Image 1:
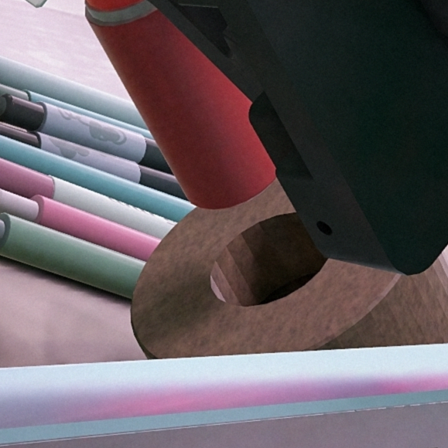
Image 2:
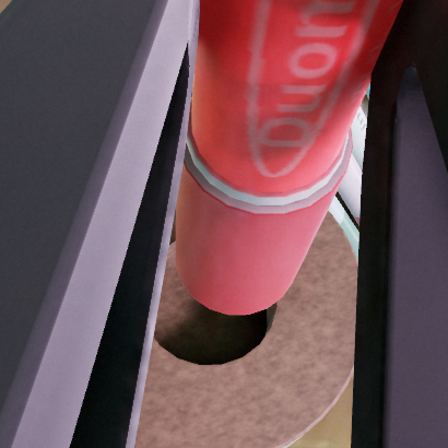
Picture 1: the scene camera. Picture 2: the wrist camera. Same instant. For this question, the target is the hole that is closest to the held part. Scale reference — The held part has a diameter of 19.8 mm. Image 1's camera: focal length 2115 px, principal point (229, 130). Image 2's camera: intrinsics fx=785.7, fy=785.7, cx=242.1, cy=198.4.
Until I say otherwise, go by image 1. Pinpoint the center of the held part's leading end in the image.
(237, 175)
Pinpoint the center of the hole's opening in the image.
(271, 258)
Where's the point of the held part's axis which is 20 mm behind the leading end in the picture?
(192, 93)
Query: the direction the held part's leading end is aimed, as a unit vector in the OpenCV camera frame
[0.40, 0.74, 0.54]
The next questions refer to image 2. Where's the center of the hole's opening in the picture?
(209, 296)
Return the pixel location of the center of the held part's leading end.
(236, 257)
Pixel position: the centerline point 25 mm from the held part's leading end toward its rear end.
(250, 197)
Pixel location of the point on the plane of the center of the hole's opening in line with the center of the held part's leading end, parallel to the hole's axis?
(229, 288)
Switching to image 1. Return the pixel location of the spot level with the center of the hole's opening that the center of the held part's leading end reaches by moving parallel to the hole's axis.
(274, 244)
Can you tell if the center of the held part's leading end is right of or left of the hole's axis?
Right
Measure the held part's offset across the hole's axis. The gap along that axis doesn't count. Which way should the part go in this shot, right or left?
It should go left.
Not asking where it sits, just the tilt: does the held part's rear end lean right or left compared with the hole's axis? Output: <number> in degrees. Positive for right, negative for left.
0
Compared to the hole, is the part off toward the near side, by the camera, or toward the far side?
Toward the far side, 3.6 mm.
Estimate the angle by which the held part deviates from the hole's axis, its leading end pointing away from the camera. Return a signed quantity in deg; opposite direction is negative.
0
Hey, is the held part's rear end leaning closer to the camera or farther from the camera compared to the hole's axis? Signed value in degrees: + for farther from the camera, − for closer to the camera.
0
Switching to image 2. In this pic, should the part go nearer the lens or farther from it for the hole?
Nearer
